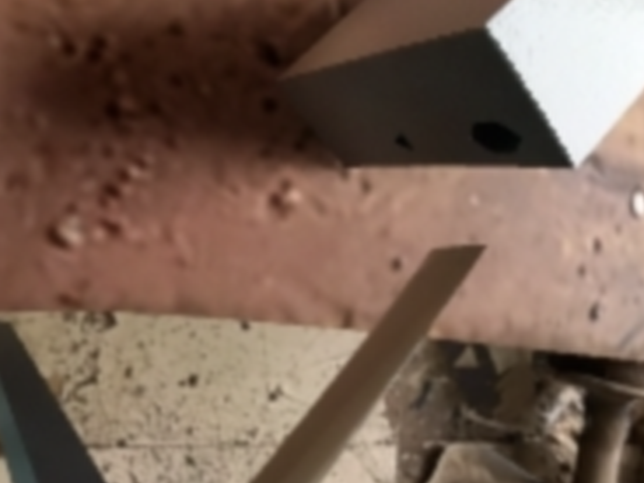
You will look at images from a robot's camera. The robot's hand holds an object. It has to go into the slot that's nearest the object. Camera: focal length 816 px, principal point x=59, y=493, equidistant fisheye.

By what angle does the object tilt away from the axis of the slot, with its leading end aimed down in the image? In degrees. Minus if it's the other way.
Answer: -6.3

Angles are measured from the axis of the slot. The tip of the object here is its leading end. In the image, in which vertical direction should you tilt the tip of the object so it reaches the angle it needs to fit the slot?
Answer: Down

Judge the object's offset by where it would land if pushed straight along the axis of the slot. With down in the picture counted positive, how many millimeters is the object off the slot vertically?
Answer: 7.6 mm

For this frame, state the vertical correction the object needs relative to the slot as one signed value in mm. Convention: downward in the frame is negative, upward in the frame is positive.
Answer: +7.6 mm

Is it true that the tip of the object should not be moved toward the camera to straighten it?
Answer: No

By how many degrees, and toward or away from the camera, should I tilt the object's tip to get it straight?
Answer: 11.2 degrees, toward the camera.

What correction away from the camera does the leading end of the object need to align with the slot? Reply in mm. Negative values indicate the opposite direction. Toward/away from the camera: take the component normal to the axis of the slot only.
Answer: -2.2

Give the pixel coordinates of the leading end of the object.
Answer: x=458, y=247

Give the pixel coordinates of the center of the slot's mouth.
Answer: x=495, y=137

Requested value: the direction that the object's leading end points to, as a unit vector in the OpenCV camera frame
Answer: [0.64, -0.77, 0.06]

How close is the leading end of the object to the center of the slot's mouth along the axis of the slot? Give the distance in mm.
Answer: 18.4 mm

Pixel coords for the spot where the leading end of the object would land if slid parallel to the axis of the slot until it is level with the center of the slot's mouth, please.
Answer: x=524, y=175
